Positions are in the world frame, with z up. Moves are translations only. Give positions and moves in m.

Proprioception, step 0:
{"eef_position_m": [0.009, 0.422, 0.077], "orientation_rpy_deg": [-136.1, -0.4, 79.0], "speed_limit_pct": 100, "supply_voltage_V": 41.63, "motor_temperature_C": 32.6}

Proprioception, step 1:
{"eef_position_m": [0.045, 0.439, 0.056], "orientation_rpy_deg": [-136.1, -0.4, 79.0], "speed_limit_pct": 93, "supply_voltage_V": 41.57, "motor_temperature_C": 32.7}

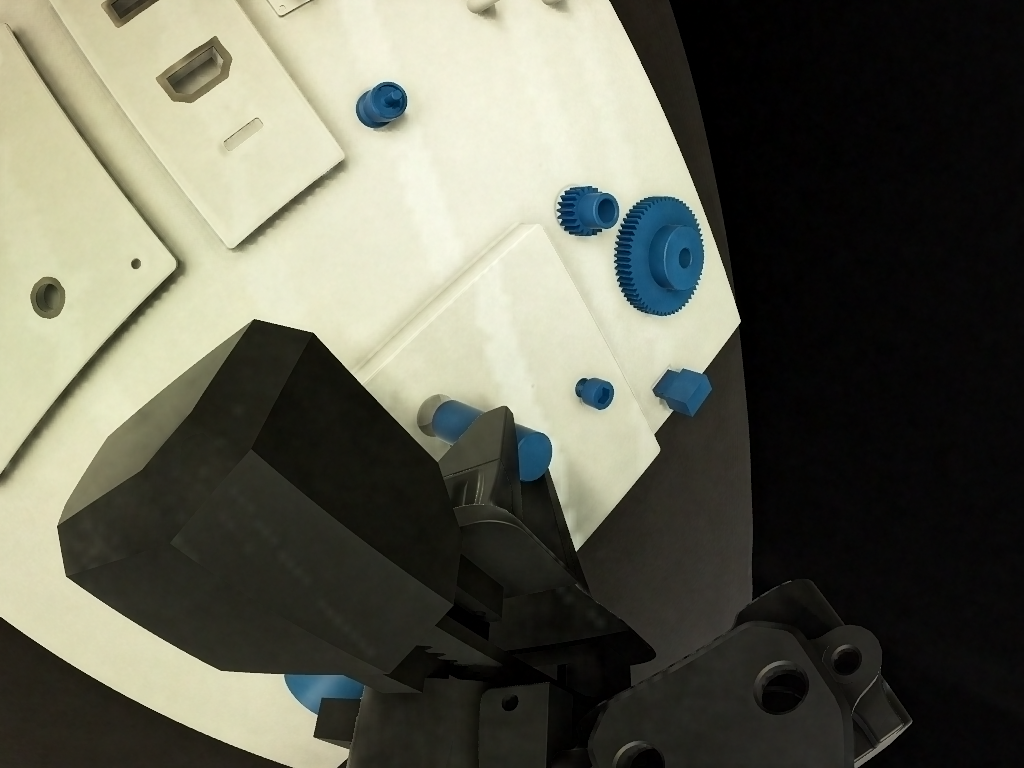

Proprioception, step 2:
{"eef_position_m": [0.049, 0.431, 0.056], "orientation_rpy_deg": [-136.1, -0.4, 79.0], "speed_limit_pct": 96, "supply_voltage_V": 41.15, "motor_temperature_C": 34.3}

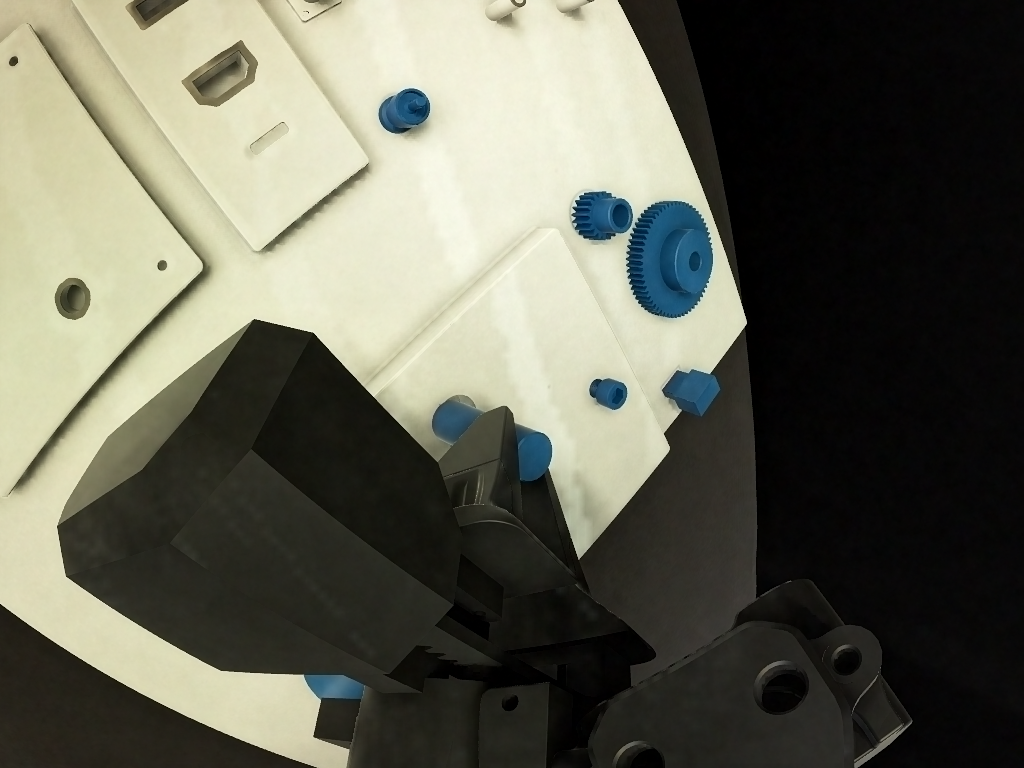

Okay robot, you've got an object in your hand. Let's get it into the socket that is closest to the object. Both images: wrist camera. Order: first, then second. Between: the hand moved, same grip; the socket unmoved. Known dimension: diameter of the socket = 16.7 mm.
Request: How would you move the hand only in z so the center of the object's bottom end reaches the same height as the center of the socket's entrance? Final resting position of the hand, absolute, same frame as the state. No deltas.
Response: [0.049, 0.431, 0.052]

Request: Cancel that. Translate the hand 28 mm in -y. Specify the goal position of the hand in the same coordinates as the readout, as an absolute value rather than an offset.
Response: [0.049, 0.403, 0.056]
